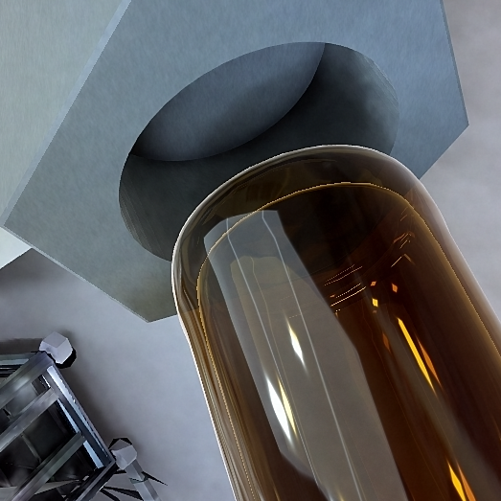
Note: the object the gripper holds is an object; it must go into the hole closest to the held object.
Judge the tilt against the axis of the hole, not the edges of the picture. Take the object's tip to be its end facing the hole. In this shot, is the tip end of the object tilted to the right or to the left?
It's tilted to the right.

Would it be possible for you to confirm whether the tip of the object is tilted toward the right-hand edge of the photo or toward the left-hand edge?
It is tilted toward the right-hand edge.

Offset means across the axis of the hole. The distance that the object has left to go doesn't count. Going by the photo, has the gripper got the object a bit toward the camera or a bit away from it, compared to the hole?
A bit away from the camera, 13.9 mm.
